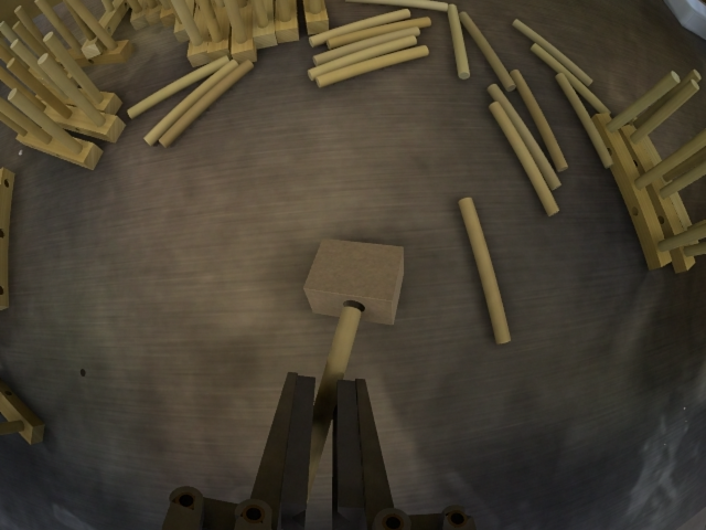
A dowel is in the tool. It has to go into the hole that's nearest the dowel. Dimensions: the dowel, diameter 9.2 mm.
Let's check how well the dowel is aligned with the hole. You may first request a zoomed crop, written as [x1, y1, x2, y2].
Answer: [280, 250, 400, 370]
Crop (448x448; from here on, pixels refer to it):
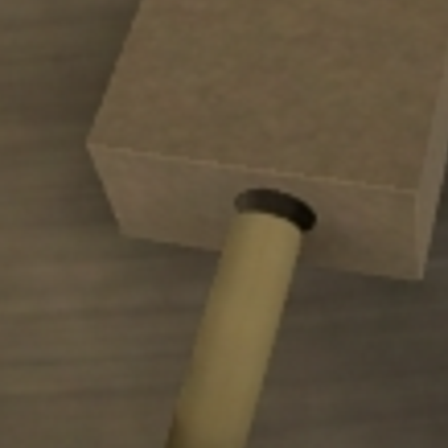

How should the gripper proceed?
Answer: Swing the dowel's tail end 8° to the near side, pivoting on its leading end. Shift the dowel 2.5 mm to the far side. Then guide it straight in.
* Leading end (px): (268, 225)
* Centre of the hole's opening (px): (275, 211)
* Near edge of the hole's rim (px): (281, 191)
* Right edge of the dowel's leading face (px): (303, 235)
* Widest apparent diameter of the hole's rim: 84 px
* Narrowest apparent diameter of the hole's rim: 41 px
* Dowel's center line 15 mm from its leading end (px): (237, 332)
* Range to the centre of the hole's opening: 17.2 cm
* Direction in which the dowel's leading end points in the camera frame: [0.25, -0.84, 0.47]

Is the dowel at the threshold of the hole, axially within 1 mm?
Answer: No
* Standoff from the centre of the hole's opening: 3.7 mm
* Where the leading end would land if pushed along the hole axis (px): (274, 201)
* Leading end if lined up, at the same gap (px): (269, 235)
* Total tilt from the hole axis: 8°
